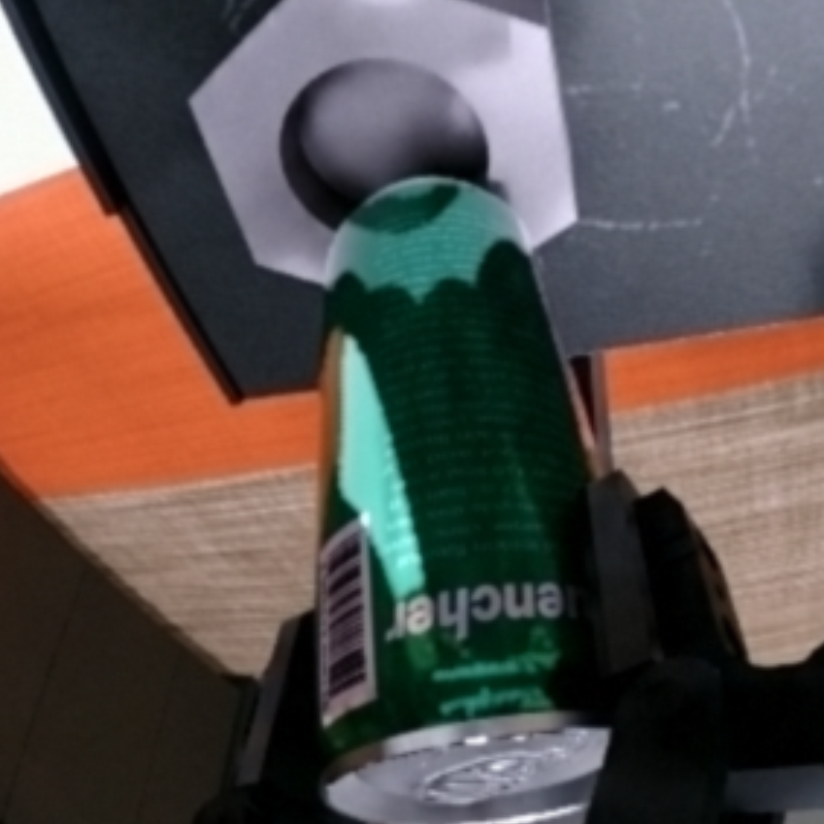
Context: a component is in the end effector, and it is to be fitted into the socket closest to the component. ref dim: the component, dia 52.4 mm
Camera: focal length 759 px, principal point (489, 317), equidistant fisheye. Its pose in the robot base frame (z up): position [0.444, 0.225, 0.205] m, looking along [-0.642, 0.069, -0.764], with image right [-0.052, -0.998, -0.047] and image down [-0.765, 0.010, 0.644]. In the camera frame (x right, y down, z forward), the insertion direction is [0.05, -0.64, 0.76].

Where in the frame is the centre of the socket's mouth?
(382, 158)

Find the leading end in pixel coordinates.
(429, 254)

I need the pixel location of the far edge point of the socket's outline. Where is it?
(363, 242)

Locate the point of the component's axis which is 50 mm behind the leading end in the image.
(446, 392)

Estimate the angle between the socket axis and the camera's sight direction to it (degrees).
30.0 degrees

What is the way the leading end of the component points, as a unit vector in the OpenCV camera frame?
[-0.13, -0.64, 0.76]

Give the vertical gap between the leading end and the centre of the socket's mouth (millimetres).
8.8 mm

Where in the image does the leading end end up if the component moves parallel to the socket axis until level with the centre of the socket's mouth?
(432, 235)

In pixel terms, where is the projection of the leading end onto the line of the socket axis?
(376, 175)

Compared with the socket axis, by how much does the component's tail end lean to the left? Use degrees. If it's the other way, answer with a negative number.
-9.7

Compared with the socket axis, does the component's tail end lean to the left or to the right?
right

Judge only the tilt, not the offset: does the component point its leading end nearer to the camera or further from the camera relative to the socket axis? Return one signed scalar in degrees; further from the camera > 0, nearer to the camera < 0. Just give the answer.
3.1

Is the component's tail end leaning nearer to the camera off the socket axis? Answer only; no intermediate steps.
yes

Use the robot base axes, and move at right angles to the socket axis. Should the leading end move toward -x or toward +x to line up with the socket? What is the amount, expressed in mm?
+x, 23.9 mm

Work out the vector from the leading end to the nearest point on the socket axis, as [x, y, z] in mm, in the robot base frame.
[23.9, 10.6, 0.0]

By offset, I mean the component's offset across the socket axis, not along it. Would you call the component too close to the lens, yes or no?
No

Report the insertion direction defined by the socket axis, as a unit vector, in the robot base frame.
[0.00, 0.00, -1.00]
